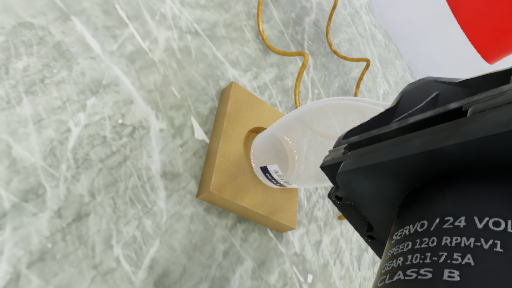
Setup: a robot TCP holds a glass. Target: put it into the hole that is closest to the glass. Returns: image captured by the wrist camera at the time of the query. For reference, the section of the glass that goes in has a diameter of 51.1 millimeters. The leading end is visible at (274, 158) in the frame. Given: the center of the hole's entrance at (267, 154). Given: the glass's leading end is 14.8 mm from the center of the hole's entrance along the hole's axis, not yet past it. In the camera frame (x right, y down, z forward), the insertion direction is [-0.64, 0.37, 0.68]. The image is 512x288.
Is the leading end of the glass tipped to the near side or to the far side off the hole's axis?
Far side
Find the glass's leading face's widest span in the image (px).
59 px
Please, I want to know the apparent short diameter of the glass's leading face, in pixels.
45 px
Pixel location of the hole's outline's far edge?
(283, 145)
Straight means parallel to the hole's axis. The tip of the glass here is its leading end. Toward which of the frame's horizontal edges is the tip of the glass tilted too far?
Toward the top edge
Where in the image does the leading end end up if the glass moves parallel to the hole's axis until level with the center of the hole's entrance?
(262, 164)
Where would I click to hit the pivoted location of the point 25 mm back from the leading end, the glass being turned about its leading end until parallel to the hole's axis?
(296, 147)
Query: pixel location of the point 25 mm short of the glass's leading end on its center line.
(294, 152)
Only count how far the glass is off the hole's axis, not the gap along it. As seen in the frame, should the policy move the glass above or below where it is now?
Above
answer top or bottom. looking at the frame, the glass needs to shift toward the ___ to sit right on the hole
top
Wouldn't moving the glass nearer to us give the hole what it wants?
No
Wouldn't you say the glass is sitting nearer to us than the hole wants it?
Yes
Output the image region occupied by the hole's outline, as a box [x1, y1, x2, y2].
[243, 126, 288, 182]
